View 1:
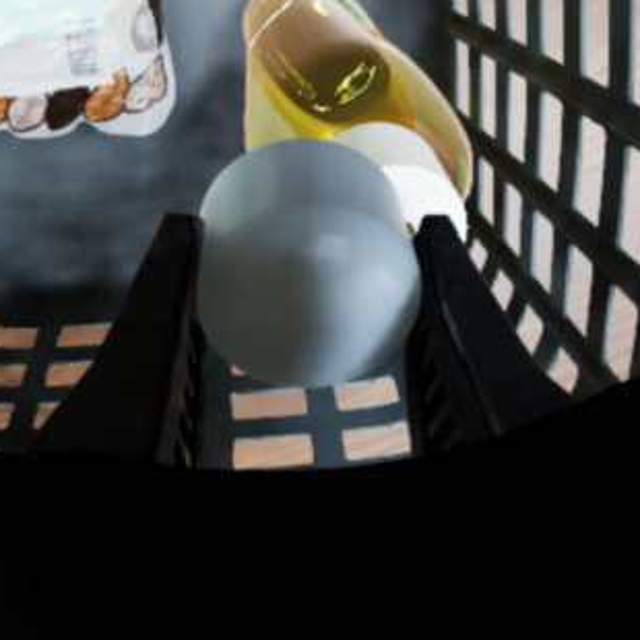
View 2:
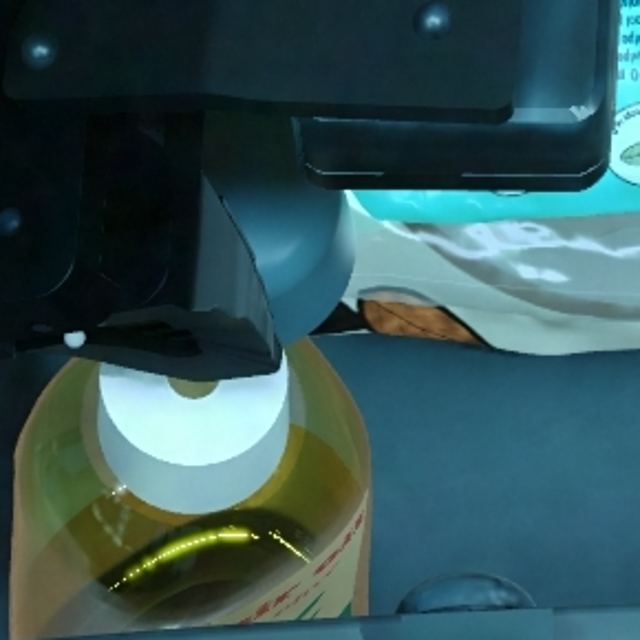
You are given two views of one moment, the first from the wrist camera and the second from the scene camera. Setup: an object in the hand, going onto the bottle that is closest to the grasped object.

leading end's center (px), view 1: (301, 228)
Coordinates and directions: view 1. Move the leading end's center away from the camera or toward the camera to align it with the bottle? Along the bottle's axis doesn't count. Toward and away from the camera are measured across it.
away
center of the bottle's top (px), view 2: (193, 372)
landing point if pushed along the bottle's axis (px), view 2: (241, 264)
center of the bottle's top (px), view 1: (393, 237)
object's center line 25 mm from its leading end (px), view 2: (223, 187)
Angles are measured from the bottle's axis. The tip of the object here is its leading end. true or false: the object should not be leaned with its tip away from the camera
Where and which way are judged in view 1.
false
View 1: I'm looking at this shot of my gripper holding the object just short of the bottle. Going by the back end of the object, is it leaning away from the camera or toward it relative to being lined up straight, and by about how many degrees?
Away from the camera, 6.5°
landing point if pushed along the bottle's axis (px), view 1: (298, 210)
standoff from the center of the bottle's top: 7.0 mm
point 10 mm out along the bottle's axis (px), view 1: (404, 264)
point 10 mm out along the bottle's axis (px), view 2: (194, 350)
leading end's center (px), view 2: (241, 248)
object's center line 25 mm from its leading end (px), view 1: (312, 324)
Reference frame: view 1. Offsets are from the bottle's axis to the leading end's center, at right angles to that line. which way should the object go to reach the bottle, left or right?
right
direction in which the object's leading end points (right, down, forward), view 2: [0.09, 0.38, 0.92]
